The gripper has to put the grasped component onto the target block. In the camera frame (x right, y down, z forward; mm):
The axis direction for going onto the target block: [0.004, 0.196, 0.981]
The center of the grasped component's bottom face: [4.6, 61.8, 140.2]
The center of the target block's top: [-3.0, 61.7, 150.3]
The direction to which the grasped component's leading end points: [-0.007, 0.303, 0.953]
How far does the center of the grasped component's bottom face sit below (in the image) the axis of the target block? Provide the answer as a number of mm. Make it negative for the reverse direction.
2.0

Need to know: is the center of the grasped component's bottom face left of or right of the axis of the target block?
right

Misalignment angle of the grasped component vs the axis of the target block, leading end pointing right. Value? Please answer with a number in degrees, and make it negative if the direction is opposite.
-0.6

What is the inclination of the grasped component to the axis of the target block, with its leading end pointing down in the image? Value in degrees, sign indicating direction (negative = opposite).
6.3
